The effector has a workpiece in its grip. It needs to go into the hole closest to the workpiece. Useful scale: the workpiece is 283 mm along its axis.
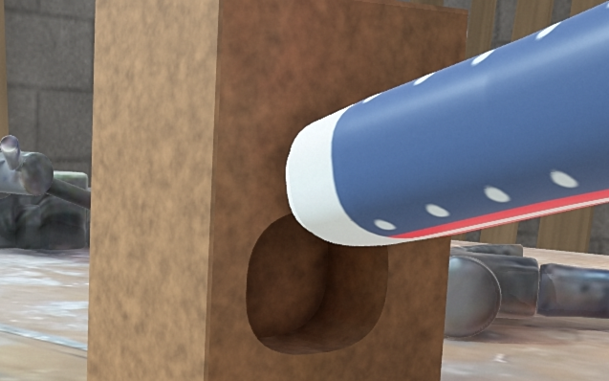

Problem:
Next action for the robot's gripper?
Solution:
Swing the workpiece's back end 12° down in the image and 9° farther from the camera, pivoting on its leading end. Move the workpiece 17.5 mm down in the image and 6.5 mm farther from the camera. Then guide it straight in.
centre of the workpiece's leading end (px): (346, 186)
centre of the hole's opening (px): (320, 282)
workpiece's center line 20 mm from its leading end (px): (424, 163)
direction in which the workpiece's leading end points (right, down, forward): [-0.41, 0.08, 0.91]
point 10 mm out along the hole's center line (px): (359, 289)
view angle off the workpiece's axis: 38°
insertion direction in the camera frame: [-0.53, -0.15, 0.84]
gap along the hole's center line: 9.8 mm
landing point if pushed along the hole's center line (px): (308, 183)
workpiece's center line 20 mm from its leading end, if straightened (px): (436, 193)
